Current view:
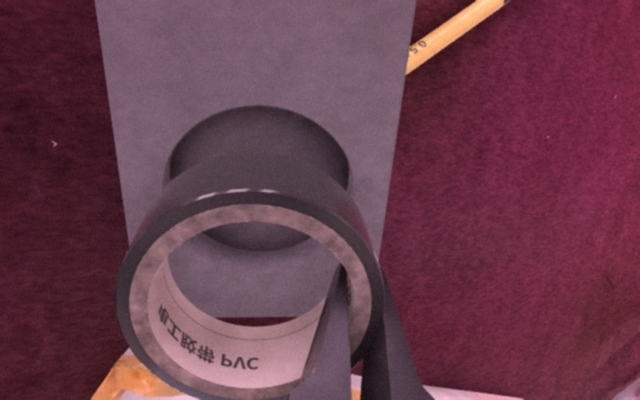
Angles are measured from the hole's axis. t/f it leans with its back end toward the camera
true

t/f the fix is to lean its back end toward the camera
false

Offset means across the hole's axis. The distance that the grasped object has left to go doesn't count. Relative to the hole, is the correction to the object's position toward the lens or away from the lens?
Toward the lens
